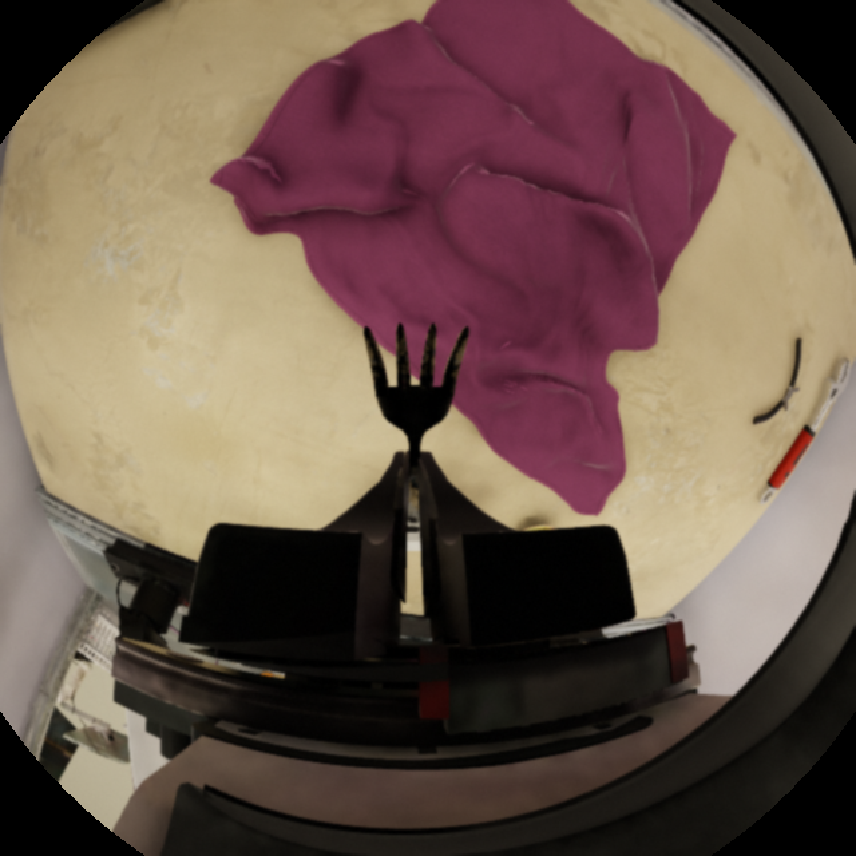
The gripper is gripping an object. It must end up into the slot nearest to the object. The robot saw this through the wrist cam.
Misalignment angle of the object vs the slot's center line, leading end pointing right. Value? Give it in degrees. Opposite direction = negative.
0.3

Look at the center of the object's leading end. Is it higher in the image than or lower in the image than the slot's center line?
higher

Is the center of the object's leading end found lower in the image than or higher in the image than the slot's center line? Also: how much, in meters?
0.005 m higher

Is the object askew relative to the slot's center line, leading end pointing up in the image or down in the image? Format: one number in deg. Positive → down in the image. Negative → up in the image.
-3.3

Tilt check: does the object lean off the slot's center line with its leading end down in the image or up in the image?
up
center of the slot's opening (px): (411, 529)
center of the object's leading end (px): (414, 522)
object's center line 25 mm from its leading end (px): (414, 515)
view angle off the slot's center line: 14.0 degrees
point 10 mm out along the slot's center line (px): (411, 525)
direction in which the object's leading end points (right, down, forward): [-0.04, 0.46, 0.89]
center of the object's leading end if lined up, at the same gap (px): (411, 529)
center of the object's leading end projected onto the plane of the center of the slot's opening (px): (414, 522)
